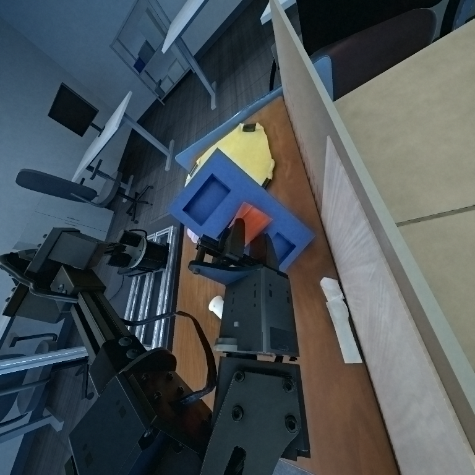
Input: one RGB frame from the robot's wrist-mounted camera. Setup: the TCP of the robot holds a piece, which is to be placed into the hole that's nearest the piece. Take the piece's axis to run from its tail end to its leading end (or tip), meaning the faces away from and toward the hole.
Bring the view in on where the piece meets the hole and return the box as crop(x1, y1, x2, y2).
crop(180, 180, 280, 280)
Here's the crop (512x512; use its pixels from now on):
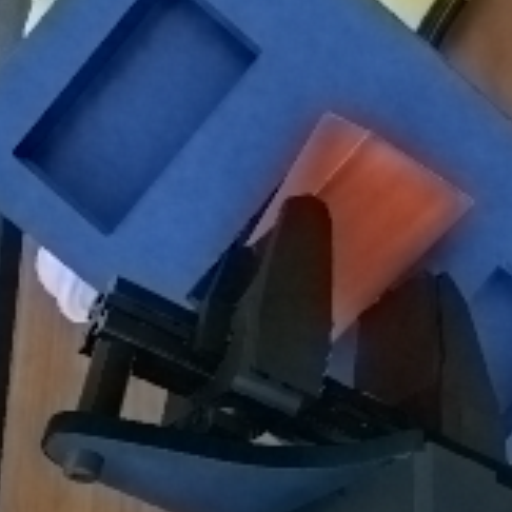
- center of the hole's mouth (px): (306, 248)
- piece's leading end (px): (309, 249)
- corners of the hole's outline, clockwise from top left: (337, 114), (433, 196), (277, 379), (181, 299)
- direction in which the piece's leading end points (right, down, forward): [-0.28, -0.36, 0.89]
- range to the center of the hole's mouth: 19.5 cm
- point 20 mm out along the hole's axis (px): (310, 251)
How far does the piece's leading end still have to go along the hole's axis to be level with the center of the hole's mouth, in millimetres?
Can't tell exactly from nearly end-on: roughly 0 to 13 mm. A side view would help.
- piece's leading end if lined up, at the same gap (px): (308, 249)
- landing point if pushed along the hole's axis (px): (308, 248)
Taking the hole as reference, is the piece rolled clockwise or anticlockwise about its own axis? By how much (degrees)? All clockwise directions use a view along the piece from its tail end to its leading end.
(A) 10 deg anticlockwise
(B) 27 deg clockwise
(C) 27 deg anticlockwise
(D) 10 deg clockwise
A
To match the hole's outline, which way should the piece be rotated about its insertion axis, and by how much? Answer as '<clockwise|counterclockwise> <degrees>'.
clockwise 10
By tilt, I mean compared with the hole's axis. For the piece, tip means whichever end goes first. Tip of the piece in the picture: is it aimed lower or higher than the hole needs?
higher
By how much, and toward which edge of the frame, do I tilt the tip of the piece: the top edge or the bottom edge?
16° toward the bottom edge
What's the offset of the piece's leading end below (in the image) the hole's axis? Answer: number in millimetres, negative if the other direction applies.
-0.1
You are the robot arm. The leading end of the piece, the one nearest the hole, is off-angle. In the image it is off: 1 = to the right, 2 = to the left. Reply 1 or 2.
2
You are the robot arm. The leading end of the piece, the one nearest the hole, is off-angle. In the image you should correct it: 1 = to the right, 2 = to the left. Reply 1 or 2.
1
